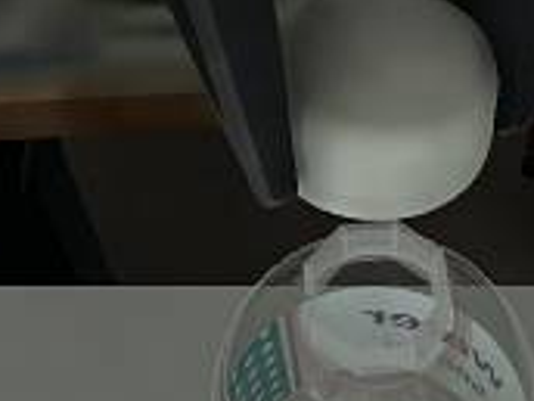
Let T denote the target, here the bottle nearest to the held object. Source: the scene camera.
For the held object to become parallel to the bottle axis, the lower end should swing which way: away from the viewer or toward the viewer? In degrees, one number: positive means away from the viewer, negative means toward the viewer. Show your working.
Lower end at (377, 126)
10 mm back along its center line: (381, 71)
If it were straight, that would be at (379, 72)
The difference has a component of 1.7 px away from the viewer
At about 6.38 px/mm, that's 1.7 / 6.38 = 0.3 mm
Its back end leans asin(0.3 / 10) = 2° that way, so its lower end points toward the viewer
Final answer: +2

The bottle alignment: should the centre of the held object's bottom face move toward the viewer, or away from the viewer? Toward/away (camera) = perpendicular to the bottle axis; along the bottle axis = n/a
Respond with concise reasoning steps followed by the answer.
Lower end at (377, 126), bottle at (376, 282)
Gap along the axis ≈ 33.1 mm
Pushed straight on, it lands at (373, 263)
Its miss has a component of 19.2 px away from the viewer
Scale that way ≈ 5.72 px/mm
Offset = 19.2 / 5.72 = 3.4 mm
Final answer: toward

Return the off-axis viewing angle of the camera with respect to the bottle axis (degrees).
30
